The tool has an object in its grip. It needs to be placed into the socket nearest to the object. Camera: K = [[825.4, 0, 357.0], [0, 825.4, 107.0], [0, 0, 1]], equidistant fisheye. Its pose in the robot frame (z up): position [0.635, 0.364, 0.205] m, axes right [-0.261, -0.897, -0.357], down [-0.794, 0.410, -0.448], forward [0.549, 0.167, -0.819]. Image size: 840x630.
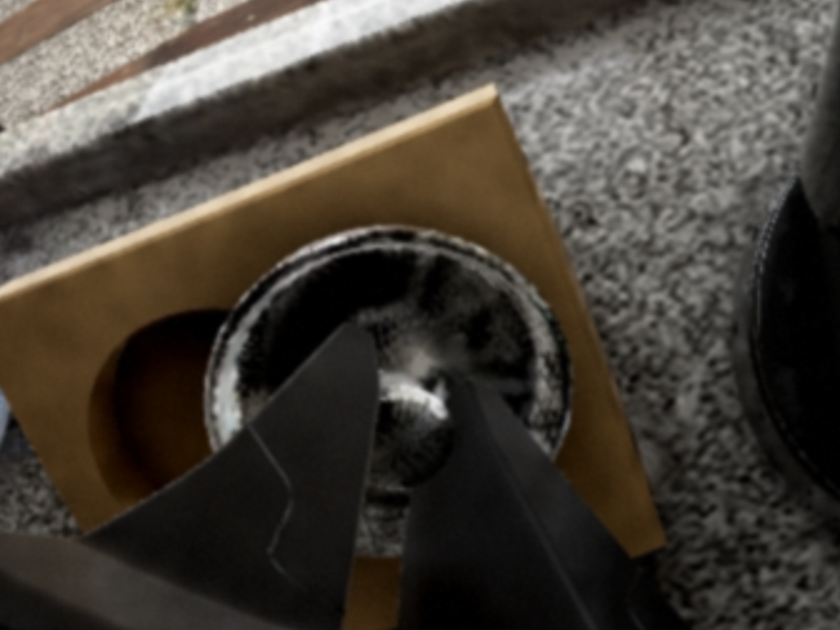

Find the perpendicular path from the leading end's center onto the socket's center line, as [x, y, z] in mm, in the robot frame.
[-4.1, 26.9, -3.2]
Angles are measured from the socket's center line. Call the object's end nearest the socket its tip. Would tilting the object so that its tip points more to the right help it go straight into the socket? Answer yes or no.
yes
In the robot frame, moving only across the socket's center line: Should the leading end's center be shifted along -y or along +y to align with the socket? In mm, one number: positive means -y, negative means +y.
-26.9
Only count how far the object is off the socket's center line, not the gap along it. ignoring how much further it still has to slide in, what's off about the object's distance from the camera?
it's too close
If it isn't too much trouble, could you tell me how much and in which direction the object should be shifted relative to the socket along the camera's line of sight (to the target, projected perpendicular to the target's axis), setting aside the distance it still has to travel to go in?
22.6 mm away from the camera
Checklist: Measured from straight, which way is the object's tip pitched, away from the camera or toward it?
The tip is pitched 4° away from the camera.
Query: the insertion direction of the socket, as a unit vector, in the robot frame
[0.61, 0.00, -0.79]
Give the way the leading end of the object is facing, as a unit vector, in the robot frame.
[0.64, 0.16, -0.75]
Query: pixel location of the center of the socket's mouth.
(235, 456)
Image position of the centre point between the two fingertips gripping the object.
(387, 385)
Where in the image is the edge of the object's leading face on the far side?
(334, 513)
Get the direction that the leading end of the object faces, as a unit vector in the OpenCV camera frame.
[-0.04, -0.10, 0.99]
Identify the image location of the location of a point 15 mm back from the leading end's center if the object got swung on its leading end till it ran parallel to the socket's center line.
(374, 441)
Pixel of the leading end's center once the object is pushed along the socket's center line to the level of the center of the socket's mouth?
(390, 366)
